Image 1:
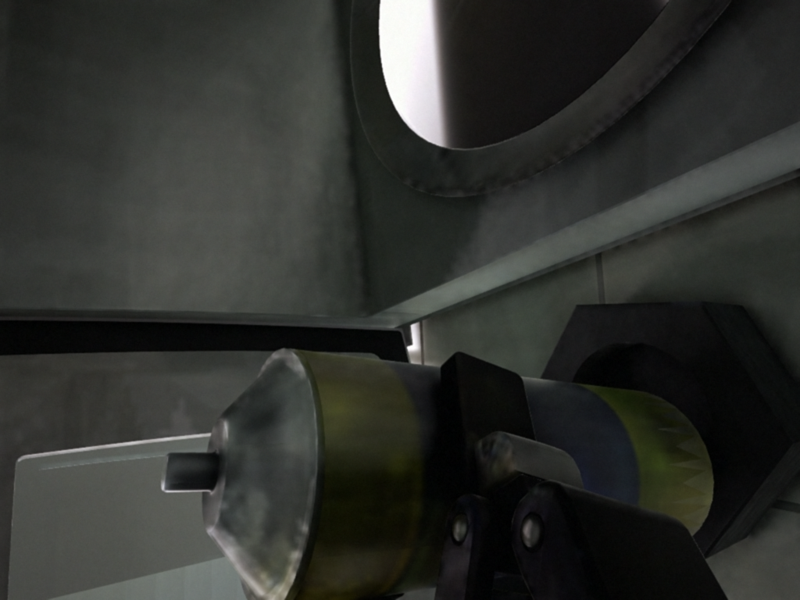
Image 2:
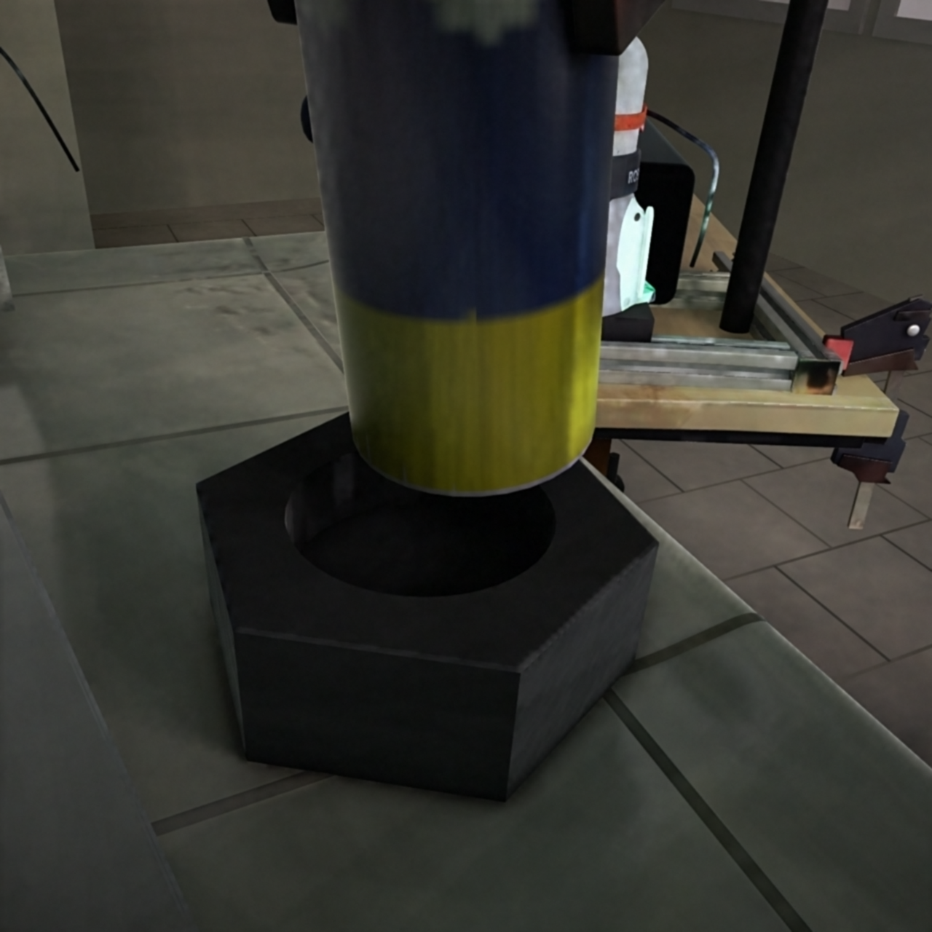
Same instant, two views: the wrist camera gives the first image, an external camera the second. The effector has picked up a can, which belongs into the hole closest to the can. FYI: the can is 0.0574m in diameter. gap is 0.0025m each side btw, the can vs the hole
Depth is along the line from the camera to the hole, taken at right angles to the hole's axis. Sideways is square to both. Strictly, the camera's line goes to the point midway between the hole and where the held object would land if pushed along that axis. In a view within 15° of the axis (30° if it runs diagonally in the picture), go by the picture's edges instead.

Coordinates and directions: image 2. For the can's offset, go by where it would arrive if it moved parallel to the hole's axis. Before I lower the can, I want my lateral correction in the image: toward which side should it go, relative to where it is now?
The left.
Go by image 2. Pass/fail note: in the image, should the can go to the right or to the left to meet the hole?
To the left
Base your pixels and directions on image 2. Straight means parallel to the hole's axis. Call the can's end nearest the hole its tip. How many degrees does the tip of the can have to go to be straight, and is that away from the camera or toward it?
5°, toward the camera
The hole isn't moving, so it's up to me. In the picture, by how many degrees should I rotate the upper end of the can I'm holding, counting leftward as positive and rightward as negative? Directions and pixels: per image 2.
-5°
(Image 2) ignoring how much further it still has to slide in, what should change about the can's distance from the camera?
make it closer
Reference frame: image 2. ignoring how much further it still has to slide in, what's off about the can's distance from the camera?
it's too far
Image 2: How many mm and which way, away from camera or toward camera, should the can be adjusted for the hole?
15.2 mm toward the camera.
